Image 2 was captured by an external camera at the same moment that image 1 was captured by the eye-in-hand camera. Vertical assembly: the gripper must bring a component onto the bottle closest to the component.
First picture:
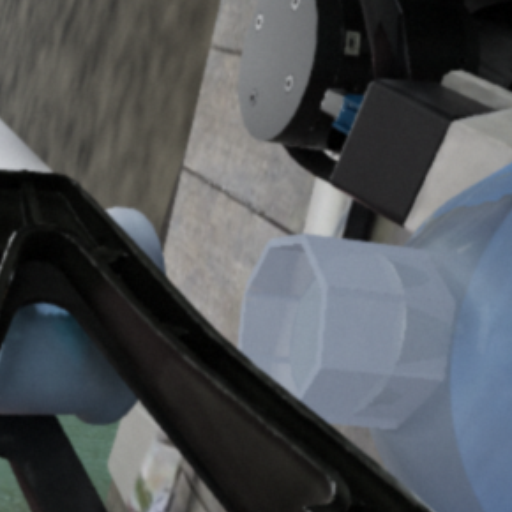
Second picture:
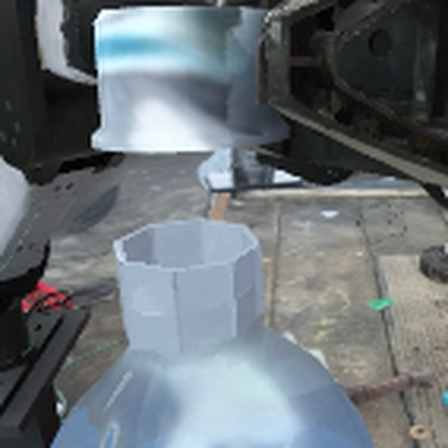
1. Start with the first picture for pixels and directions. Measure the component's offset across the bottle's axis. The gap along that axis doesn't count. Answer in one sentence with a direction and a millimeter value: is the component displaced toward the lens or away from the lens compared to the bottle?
It is displaced 9.4 mm away from the lens.

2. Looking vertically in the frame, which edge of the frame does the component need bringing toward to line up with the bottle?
The top edge

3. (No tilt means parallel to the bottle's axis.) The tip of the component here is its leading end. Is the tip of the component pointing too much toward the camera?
No

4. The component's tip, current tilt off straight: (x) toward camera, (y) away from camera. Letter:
y

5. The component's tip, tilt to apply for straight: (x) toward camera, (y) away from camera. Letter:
x
